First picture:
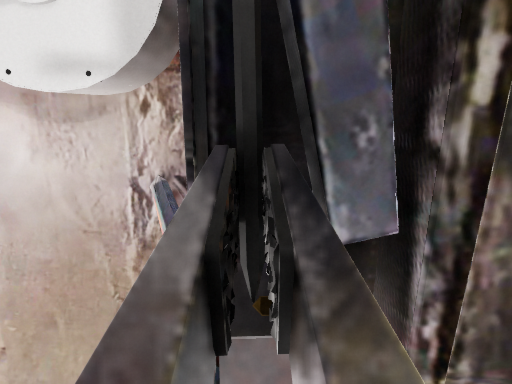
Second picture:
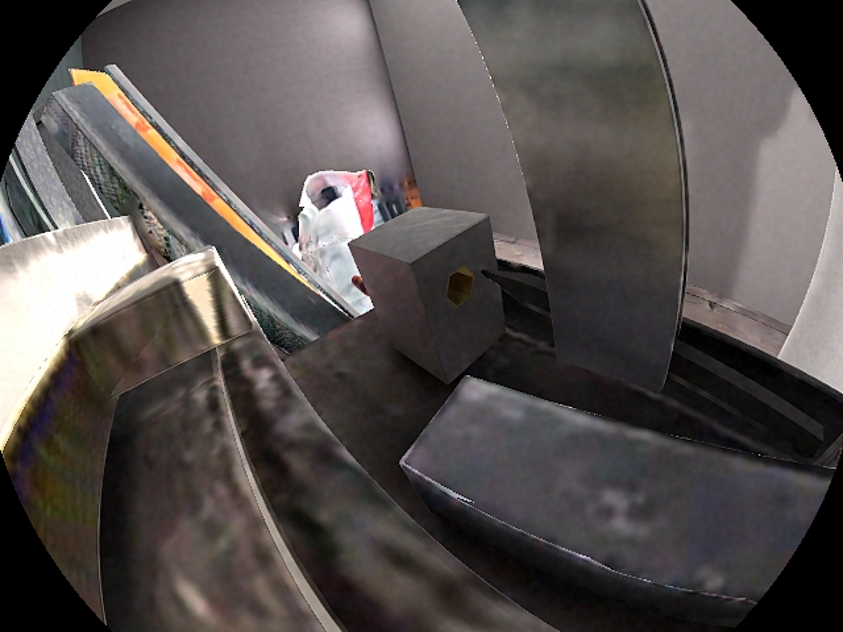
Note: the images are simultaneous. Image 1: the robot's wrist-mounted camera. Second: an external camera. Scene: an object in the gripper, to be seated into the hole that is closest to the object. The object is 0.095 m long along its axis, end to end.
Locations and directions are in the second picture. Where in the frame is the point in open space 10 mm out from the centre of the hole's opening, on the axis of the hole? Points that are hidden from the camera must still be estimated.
(489, 297)
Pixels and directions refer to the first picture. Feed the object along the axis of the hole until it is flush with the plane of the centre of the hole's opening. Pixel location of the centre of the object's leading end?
(253, 310)
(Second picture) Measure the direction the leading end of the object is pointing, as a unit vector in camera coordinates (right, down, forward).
[-0.67, -0.39, 0.63]
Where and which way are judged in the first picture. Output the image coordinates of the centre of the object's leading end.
(253, 302)
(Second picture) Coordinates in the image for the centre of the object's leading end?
(481, 271)
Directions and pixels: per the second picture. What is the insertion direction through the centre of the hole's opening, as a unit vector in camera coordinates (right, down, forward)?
[-0.62, -0.33, 0.71]
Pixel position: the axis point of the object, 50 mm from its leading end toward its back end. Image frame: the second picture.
(667, 355)
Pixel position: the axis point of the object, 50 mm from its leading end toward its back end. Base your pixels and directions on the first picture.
(249, 147)
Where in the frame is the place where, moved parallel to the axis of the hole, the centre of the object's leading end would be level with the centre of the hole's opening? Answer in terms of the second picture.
(472, 268)
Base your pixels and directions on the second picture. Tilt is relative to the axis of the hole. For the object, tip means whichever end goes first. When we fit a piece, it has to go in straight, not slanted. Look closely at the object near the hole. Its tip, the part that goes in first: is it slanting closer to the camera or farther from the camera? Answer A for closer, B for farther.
A
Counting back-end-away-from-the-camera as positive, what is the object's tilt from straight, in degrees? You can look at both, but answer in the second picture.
6 degrees
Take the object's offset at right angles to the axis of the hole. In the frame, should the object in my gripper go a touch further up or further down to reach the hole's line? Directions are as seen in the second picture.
down
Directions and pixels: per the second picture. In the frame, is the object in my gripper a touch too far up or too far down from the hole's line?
up
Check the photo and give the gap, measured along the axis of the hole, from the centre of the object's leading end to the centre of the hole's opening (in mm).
3.3 mm
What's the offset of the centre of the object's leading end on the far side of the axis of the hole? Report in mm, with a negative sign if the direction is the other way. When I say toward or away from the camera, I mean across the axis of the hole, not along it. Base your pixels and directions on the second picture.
2.4
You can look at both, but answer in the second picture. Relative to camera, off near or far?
Far
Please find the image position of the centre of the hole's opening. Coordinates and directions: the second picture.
(460, 286)
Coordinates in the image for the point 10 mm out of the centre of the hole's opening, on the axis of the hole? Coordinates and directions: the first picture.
(270, 279)
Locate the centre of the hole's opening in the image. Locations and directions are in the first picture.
(269, 305)
